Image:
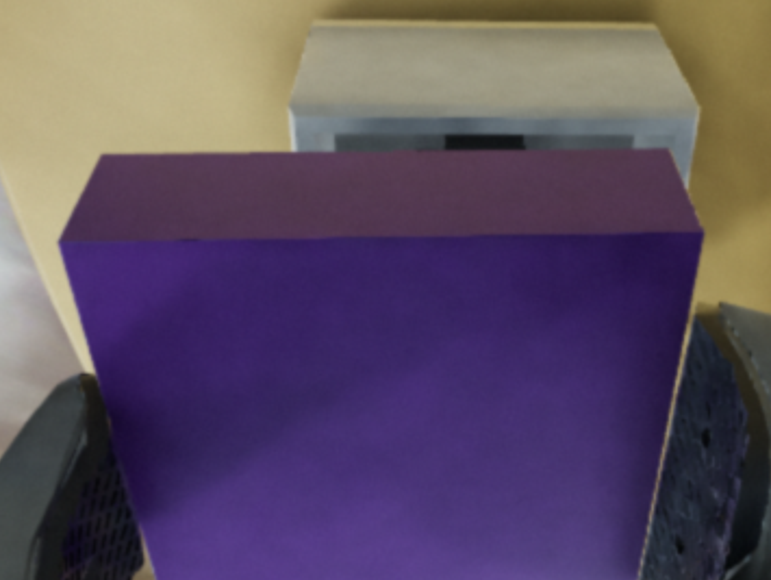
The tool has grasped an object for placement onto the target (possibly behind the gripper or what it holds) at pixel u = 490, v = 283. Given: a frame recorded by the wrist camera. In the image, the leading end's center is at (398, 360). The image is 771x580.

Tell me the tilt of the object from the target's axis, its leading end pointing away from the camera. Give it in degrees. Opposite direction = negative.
-3

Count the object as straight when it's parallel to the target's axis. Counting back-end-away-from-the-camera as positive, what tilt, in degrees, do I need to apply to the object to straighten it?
-3 degrees

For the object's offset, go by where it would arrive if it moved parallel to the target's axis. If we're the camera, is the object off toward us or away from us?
toward us

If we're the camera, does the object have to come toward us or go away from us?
away from us
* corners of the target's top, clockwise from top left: (287, 111), (702, 113), (652, 419), (316, 423)
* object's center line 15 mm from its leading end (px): (397, 442)
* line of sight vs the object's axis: 42°
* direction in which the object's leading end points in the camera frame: [-0.06, -0.60, 0.80]
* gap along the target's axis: 20 mm
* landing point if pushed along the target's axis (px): (402, 276)
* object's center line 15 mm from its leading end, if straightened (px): (395, 437)
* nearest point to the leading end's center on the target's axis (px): (498, 367)
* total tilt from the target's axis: 3°
